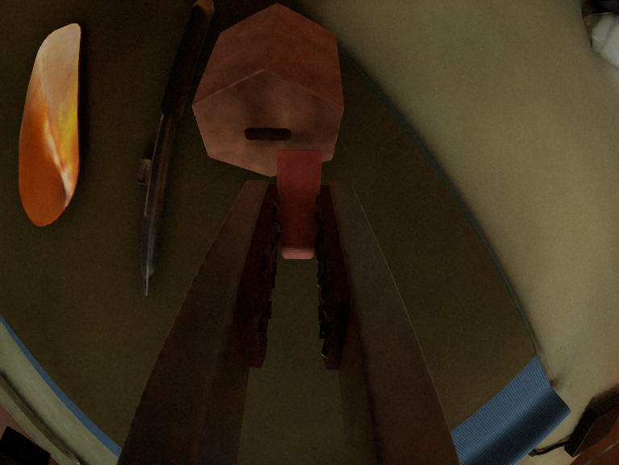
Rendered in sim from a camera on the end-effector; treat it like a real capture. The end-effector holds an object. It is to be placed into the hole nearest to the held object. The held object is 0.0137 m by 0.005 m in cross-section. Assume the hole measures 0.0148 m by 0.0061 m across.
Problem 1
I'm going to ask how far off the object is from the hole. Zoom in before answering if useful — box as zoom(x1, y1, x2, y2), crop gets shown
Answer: zoom(200, 120, 450, 370)
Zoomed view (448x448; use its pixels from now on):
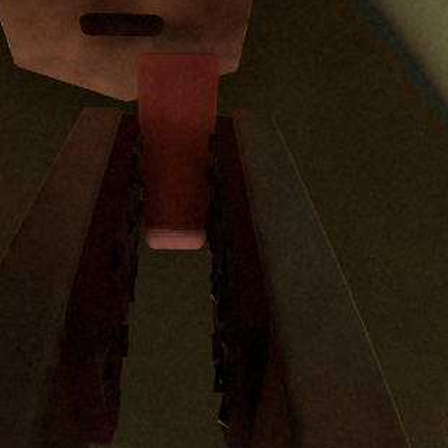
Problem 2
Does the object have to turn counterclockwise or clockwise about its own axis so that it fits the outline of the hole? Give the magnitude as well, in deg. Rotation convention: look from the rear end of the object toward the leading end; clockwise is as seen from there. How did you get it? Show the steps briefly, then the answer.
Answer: Across its leading end, its midline runs from (137, 59) to (219, 60)
Matched to the hole, that would run from (137, 58) to (219, 61)
So it's rolled about 2° counterclockwise
=> Clockwise, 2 deg
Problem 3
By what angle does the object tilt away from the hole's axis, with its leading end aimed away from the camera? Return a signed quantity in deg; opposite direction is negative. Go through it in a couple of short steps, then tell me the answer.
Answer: If it were straight, the object would be seen about 52° from end-on
It's seen about 44° from end-on
Its rear end leans 52 - 44 = 8° closer to the camera, so its leading end points farther from the camera
=> 8
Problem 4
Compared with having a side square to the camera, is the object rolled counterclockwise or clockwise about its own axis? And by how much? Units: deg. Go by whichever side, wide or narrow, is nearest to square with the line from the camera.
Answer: Counterclockwise, 1 deg
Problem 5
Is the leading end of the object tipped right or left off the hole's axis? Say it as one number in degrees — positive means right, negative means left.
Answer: 0
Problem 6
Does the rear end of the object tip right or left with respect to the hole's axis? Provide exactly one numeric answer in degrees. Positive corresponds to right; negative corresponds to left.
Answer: 0
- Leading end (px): (178, 59)
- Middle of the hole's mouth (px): (121, 25)
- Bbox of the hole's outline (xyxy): [79, 13, 163, 36]
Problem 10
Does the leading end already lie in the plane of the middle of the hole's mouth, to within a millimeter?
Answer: No
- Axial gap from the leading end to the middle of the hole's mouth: 7.8 mm
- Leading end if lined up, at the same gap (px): (118, 59)
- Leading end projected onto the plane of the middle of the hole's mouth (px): (179, 24)
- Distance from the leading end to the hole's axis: 10.2 mm
